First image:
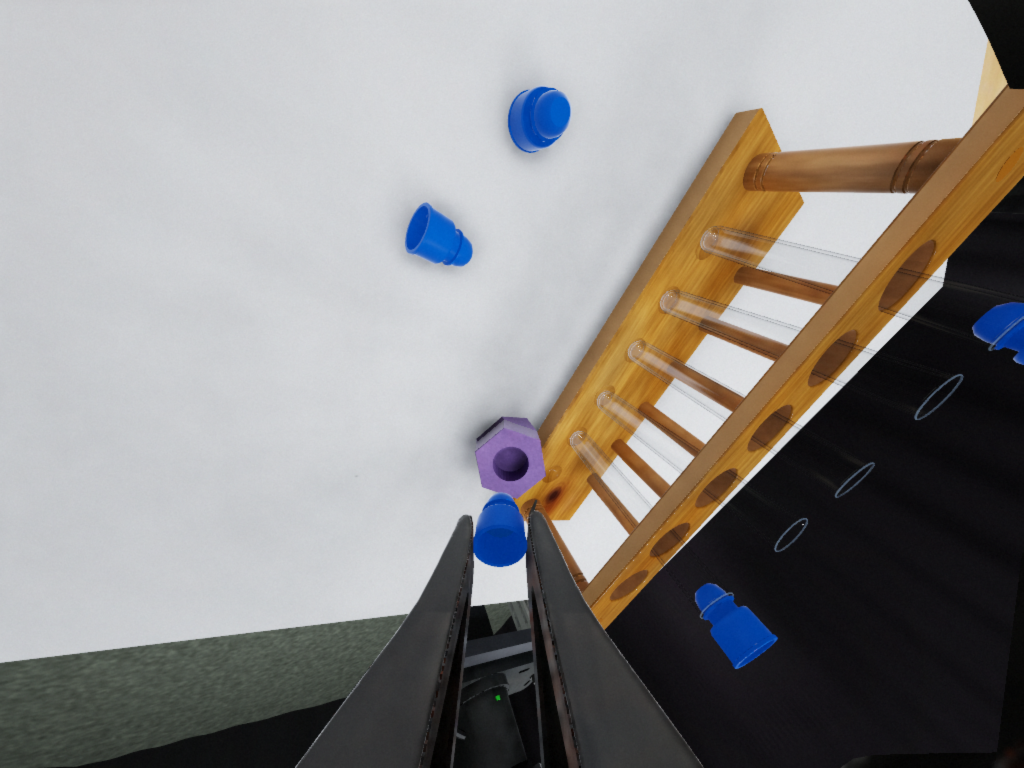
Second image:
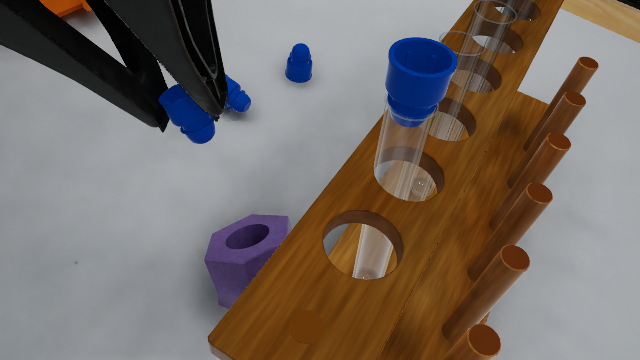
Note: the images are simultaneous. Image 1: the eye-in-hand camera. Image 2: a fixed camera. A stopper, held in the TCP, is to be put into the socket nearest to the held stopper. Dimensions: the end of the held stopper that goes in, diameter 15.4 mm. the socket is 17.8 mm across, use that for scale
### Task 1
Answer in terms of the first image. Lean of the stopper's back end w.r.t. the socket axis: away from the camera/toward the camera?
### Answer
away

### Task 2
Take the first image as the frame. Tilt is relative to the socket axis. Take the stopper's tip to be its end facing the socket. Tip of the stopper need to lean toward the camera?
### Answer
No

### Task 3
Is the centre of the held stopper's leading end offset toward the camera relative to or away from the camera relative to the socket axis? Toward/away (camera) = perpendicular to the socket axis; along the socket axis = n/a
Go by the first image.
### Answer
toward

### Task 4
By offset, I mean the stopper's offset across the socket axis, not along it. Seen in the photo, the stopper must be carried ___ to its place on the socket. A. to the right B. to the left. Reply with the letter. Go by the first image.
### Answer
A
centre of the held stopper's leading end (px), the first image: (501,500)
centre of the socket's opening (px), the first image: (510,464)
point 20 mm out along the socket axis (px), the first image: (511,482)
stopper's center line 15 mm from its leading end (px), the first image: (500,533)
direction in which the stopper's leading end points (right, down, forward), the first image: [-0.02, -0.33, 0.94]
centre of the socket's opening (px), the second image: (247,236)
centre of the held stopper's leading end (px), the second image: (204,138)
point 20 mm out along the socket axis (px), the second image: (231,191)
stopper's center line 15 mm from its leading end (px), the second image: (187,103)
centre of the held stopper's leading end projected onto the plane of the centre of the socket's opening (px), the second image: (239,233)
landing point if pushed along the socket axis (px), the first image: (501,458)
